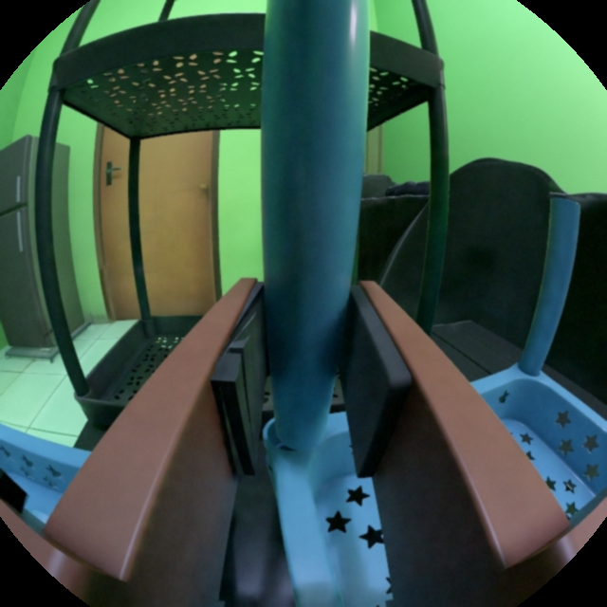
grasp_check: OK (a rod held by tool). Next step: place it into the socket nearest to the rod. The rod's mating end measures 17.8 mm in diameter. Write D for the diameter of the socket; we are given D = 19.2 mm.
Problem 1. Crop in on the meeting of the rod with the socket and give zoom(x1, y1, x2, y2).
zoom(140, 180, 470, 510)
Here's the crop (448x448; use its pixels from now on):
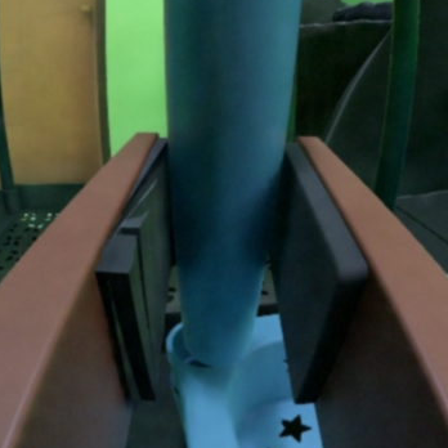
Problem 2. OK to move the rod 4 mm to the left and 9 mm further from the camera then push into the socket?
No. Tilt the rod's top 8° further from the camera, pivoting on its bottom. Then make that move, and slide it straight in.
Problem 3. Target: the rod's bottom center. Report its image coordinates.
(217, 340)
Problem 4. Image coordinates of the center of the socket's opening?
(204, 342)
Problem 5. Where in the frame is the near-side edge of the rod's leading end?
(217, 368)
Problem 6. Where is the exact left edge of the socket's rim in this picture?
(172, 341)
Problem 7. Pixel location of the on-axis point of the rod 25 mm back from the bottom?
(220, 276)
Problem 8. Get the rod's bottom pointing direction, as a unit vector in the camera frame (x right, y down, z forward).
[-0.03, 0.88, 0.46]
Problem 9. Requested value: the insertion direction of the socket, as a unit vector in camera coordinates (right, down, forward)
[-0.02, 0.94, 0.33]
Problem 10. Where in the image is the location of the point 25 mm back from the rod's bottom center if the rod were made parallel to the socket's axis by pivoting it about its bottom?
(218, 266)
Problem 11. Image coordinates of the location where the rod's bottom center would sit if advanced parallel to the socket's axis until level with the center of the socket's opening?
(216, 364)
